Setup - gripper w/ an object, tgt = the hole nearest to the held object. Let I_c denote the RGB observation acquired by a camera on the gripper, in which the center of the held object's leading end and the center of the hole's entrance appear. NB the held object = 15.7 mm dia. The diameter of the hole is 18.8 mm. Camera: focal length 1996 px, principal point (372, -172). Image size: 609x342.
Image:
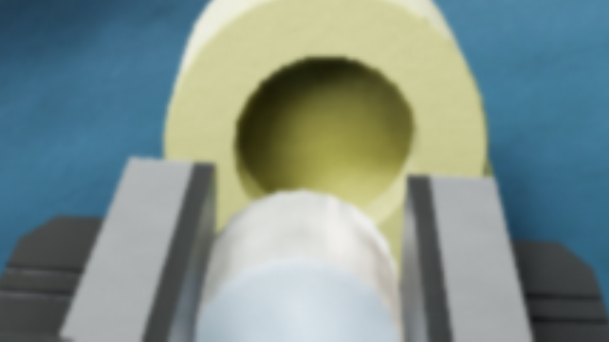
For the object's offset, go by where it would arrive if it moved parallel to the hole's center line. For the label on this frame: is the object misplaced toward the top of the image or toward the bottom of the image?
Bottom

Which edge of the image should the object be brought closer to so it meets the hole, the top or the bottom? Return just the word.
top

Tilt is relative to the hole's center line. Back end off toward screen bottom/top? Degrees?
Toward screen bottom, 2°

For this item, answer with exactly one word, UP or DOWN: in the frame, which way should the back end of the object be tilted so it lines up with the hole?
UP

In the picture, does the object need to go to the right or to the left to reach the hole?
It needs to go to the right.

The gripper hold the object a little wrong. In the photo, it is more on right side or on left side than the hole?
Left side

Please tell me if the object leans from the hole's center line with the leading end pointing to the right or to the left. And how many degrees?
right, 1°
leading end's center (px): (299, 285)
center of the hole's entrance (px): (326, 148)
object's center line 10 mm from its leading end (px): (297, 329)
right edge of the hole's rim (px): (420, 147)
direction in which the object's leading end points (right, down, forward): [-0.02, -0.11, 0.99]
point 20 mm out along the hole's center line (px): (331, 197)
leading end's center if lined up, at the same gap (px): (337, 266)
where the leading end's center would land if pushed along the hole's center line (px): (296, 162)
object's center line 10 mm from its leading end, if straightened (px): (300, 324)
